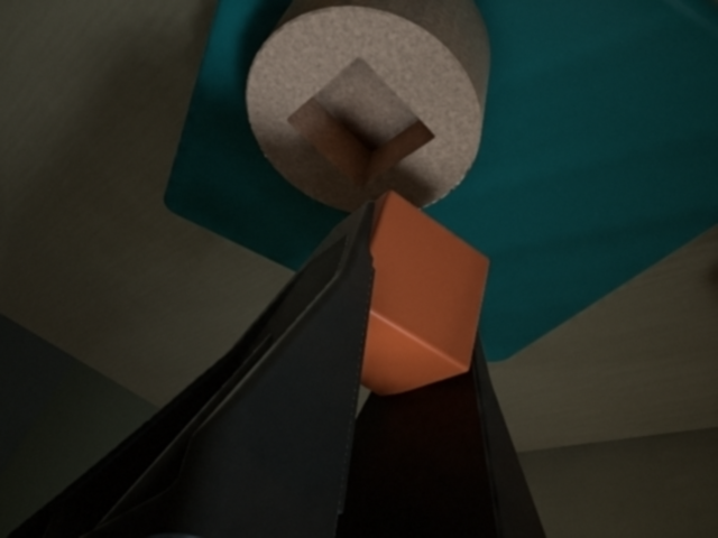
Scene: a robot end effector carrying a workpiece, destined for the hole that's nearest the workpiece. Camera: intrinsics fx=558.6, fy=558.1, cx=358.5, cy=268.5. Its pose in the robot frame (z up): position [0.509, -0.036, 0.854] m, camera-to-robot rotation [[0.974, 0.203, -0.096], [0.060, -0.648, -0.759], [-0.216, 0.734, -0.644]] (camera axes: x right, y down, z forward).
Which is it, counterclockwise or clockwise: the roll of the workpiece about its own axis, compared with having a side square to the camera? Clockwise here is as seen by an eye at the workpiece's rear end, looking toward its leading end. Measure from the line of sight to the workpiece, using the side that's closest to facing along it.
clockwise

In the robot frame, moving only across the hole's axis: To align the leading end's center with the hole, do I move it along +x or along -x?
-x

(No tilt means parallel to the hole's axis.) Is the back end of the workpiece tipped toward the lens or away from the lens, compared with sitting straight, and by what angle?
Away from the lens, 6°

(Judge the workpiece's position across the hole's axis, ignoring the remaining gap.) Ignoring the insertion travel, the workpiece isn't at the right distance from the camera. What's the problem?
It's too far from the camera.

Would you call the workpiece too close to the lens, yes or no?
No

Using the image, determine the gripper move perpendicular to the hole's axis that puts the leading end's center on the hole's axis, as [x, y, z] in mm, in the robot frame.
[-19.1, 5.9, 0.0]

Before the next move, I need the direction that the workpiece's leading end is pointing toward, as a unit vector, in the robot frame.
[0.06, 0.10, -0.99]

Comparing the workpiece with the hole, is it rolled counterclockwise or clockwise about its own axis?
counterclockwise

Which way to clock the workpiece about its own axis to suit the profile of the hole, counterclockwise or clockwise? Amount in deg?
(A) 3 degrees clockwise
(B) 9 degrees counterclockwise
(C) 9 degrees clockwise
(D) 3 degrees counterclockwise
C

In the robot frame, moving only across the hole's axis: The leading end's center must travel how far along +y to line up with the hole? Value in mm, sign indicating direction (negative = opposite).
5.9

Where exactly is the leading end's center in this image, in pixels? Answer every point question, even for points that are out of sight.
[402, 250]

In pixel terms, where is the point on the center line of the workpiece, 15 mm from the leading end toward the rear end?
[387, 300]

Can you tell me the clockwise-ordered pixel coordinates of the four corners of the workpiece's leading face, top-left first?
[322, 242], [390, 186], [491, 258], [412, 300]

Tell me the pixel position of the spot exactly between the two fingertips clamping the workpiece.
[405, 259]

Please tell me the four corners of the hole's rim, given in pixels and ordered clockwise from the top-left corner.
[285, 119], [359, 54], [436, 137], [359, 187]

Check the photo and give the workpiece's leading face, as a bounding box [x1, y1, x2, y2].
[322, 186, 491, 300]

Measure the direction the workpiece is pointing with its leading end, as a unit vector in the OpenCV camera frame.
[0.28, -0.78, 0.56]

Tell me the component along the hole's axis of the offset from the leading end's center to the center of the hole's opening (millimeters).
36.5

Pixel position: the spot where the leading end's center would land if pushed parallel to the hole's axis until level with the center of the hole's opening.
[424, 157]
